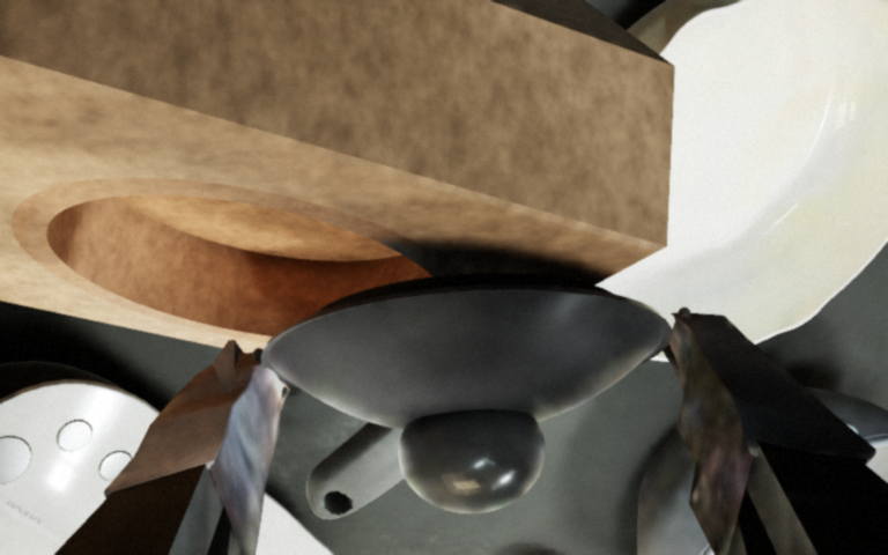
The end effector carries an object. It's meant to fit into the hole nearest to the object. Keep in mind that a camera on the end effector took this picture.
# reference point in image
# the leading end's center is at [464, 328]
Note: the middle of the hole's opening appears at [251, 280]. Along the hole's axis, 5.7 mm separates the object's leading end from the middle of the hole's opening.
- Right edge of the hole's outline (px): [445, 311]
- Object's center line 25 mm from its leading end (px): [476, 500]
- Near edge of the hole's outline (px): [240, 202]
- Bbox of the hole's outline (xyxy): [46, 195, 445, 341]
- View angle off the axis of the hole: 71.8°
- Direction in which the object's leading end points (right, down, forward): [-0.06, -0.94, 0.34]
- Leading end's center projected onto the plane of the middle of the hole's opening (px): [468, 292]
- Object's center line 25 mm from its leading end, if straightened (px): [444, 499]
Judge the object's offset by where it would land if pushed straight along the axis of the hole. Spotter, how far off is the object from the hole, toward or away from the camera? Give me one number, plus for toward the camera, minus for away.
+10.7 mm
